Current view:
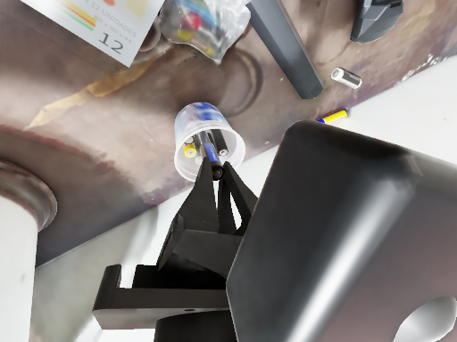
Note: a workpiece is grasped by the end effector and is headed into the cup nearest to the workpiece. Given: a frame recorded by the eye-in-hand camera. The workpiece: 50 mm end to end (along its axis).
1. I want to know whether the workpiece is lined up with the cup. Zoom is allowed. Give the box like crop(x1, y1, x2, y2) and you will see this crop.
crop(80, 0, 310, 230)
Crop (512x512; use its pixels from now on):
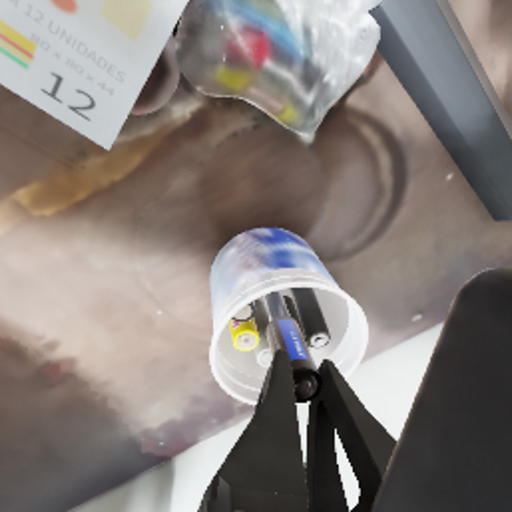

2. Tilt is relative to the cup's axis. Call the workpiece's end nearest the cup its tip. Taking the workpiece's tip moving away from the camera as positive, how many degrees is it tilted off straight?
16°

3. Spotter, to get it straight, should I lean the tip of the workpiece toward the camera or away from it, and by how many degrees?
Toward the camera, 16°

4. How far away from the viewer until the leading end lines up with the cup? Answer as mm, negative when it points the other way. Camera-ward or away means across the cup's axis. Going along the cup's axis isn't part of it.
32

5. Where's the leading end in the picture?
(282, 330)

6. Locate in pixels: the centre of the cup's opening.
(292, 352)

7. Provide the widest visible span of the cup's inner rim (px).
153

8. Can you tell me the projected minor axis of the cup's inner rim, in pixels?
113

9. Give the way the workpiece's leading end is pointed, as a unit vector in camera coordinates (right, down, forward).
[-0.22, -0.48, 0.85]

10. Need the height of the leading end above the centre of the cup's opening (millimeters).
21

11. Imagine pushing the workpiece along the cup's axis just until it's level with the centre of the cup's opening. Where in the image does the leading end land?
(273, 303)
